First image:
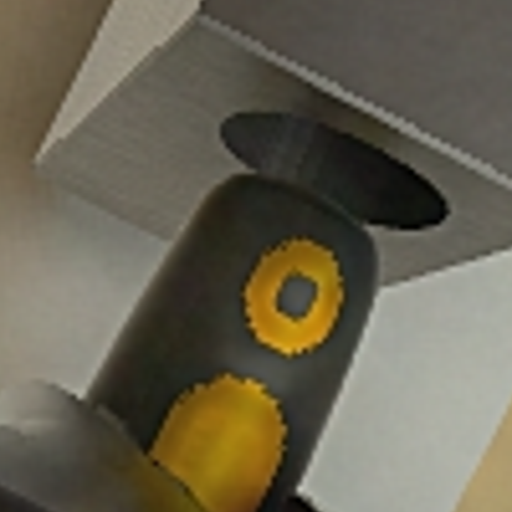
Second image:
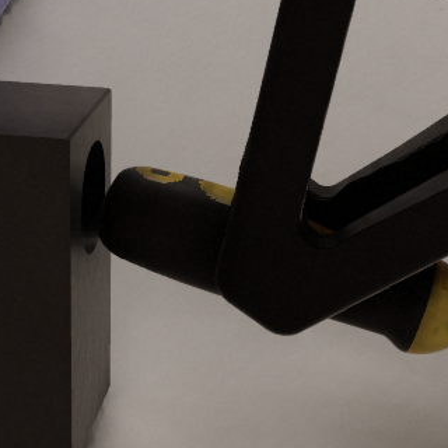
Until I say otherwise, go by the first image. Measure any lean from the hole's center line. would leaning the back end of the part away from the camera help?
no
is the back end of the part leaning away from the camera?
yes
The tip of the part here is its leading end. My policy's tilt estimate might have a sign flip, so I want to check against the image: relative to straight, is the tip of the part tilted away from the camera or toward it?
The tip is tilted toward the camera.
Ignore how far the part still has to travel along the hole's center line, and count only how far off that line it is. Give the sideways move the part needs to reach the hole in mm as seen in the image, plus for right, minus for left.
+1 mm
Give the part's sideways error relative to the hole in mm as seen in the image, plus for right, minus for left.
-1 mm
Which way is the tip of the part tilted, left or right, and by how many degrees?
Right, 4.3 degrees
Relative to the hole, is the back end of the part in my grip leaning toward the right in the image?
No
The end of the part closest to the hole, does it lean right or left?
It leans right.
